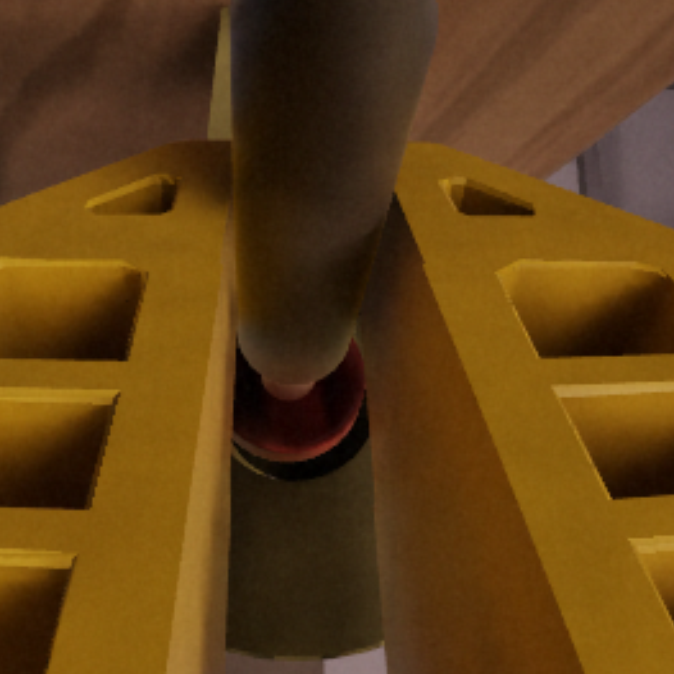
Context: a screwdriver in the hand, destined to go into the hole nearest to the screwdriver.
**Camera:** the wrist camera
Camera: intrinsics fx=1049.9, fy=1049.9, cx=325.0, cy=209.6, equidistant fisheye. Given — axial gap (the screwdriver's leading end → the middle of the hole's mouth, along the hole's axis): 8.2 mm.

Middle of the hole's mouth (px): (293, 395)
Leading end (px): (286, 391)
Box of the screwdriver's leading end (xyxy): [211, 321, 360, 464]
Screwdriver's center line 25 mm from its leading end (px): (295, 315)
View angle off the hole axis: 6°
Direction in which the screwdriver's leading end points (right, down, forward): [-0.07, 0.43, 0.90]
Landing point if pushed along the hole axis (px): (290, 397)
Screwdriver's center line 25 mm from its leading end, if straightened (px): (268, 363)
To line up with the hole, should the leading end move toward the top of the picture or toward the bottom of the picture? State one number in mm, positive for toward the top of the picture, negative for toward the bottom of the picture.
+0.3
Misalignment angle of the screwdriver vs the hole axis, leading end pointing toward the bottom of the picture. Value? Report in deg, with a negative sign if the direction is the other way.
+10
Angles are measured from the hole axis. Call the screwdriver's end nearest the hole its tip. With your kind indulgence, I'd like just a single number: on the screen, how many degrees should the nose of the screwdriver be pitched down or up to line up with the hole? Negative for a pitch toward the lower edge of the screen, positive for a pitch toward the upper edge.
+10°
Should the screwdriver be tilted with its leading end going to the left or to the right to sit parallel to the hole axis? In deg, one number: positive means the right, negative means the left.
+5
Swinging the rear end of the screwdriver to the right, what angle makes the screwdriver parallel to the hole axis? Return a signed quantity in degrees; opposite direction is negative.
-5
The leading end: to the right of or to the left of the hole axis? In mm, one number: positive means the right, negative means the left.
-0.4
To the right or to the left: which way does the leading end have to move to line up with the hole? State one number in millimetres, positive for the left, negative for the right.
-0.4
